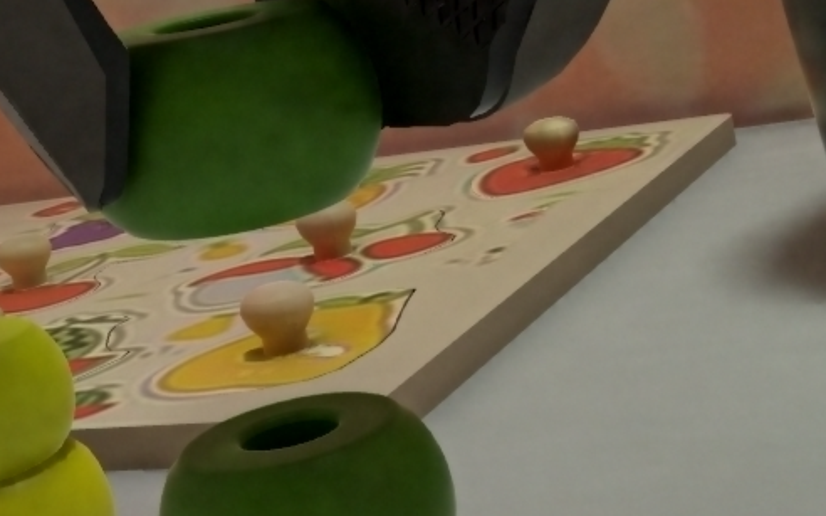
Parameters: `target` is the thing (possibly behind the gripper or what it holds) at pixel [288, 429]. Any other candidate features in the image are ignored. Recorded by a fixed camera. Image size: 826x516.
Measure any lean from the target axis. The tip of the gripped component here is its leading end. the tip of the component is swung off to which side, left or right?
left
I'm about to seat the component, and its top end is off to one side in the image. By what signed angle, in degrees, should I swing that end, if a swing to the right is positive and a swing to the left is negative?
-2°
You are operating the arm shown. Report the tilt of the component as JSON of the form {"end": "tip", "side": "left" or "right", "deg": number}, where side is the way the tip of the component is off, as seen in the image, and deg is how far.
{"end": "tip", "side": "left", "deg": 2}
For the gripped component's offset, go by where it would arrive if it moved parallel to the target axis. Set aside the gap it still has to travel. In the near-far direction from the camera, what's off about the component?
It's too near the camera.
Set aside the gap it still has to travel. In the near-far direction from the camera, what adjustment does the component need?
Move it farther from the camera.
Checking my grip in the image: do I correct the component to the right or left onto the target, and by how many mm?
Left, 0.6 mm
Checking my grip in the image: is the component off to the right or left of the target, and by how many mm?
Right, 0.6 mm
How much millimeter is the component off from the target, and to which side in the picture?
0.6 mm to the right
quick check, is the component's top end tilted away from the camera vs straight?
no
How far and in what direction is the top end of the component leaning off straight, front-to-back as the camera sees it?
2° toward the camera
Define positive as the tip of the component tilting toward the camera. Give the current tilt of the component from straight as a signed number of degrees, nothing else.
-2
